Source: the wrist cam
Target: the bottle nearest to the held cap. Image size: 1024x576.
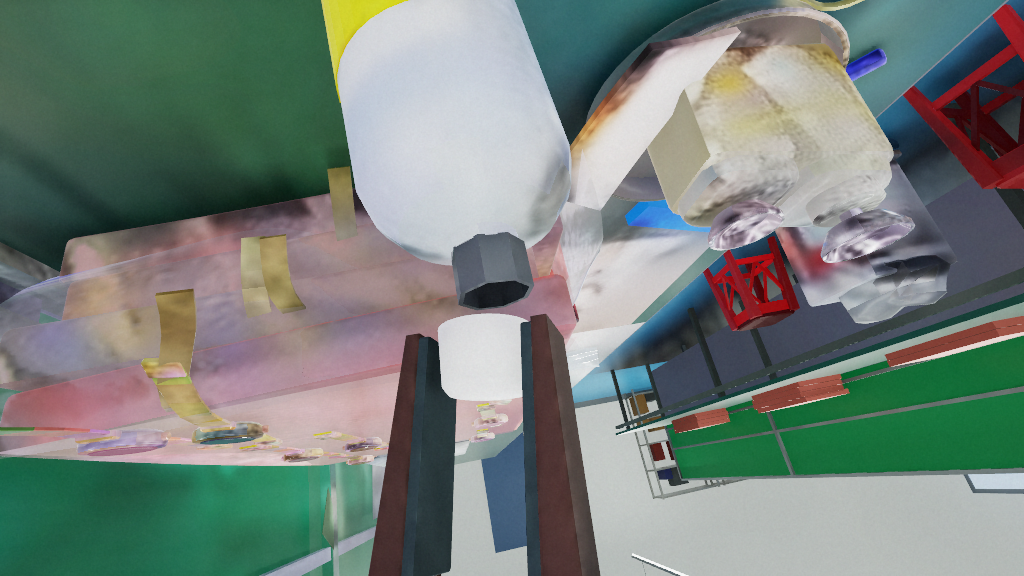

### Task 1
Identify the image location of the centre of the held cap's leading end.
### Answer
(485, 329)

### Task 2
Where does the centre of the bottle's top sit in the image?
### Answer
(495, 295)

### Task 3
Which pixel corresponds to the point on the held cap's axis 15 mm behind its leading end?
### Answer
(486, 379)

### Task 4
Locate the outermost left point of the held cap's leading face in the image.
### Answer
(438, 332)

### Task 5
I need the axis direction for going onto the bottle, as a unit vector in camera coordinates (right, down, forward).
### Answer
[-0.19, -0.91, 0.38]

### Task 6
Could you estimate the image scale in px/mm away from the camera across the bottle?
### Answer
1.2

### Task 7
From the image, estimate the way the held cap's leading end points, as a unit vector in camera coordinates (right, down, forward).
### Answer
[-0.05, -0.92, 0.39]

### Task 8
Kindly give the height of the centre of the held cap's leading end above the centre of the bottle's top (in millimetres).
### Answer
8.5 mm

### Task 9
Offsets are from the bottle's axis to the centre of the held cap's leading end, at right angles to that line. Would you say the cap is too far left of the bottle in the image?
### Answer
Yes

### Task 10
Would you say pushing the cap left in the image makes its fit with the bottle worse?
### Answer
Yes

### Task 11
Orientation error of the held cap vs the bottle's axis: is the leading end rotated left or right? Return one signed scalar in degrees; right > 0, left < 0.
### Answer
8

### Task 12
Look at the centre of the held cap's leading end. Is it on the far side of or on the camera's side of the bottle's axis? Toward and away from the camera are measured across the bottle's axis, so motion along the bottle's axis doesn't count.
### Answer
far side

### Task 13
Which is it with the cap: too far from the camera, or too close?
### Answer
Too far from the camera, 4.3 mm.

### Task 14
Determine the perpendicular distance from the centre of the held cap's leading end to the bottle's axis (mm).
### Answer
6.5 mm
